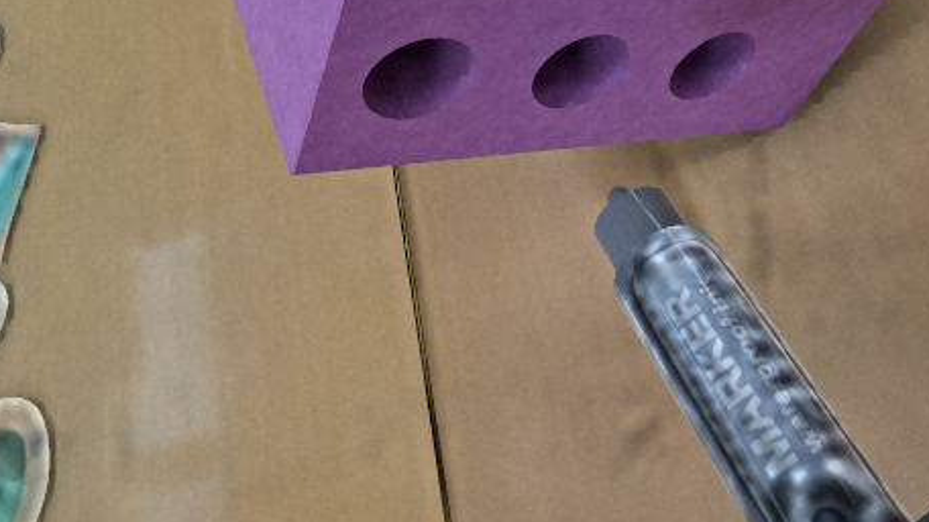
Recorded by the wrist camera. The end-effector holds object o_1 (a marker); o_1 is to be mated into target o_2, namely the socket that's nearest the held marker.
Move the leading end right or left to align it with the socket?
Right

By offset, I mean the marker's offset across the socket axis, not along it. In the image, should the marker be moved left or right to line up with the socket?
Right

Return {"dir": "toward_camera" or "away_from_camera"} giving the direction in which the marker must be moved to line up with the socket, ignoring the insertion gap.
{"dir": "away_from_camera"}

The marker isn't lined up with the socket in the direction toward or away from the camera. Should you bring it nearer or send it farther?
Farther

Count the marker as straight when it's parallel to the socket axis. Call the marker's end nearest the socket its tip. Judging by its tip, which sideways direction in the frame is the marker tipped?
Left

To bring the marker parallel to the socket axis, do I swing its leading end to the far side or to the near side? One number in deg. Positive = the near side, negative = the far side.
11

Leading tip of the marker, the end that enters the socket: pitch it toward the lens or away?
Toward the lens

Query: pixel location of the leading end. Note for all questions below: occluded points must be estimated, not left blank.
(613,190)

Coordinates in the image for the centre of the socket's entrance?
(581,72)

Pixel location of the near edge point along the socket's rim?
(567,44)

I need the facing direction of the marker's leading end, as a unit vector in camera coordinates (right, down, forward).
[-0.43, -0.64, 0.64]

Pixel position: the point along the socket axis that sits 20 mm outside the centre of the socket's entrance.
(624,150)

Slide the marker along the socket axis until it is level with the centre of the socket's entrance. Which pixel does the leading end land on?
(554,76)
